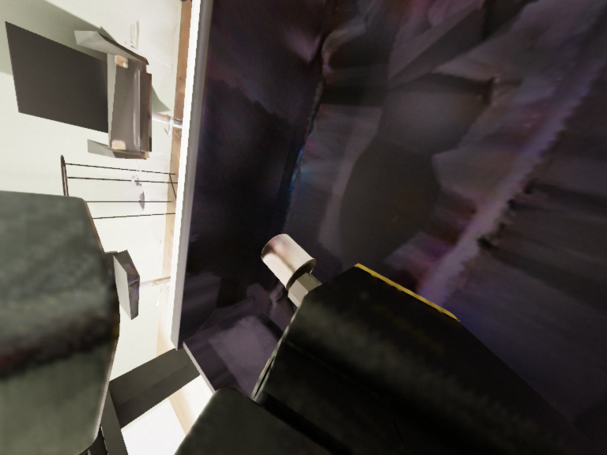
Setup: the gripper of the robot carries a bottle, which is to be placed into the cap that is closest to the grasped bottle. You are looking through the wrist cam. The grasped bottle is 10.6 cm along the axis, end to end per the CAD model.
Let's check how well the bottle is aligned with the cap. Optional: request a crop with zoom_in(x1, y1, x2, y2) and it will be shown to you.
zoom_in(240, 240, 340, 340)
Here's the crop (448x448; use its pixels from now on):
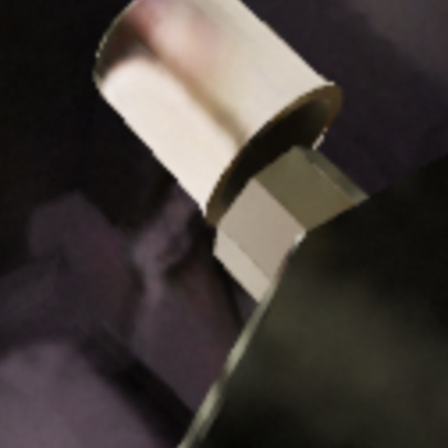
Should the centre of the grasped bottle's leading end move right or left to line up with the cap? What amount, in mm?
right, 4.7 mm
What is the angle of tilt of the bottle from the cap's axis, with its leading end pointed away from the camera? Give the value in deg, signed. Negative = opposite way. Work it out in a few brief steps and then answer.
If it were straight, the bottle would be seen about 74° from end-on
It's seen about 69° from end-on
Its back end leans 74 - 69 = 5° toward the camera, so its leading end points away from the camera
Final answer: 5
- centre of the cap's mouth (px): (276, 155)
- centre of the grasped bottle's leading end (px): (266, 200)
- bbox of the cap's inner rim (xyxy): [220, 98, 329, 211]
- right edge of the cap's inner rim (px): (329, 101)
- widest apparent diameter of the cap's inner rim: 151 px
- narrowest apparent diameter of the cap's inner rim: 45 px
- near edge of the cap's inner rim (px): (261, 136)
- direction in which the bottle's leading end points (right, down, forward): [-0.68, -0.52, 0.51]
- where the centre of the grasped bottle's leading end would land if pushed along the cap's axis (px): (247, 179)
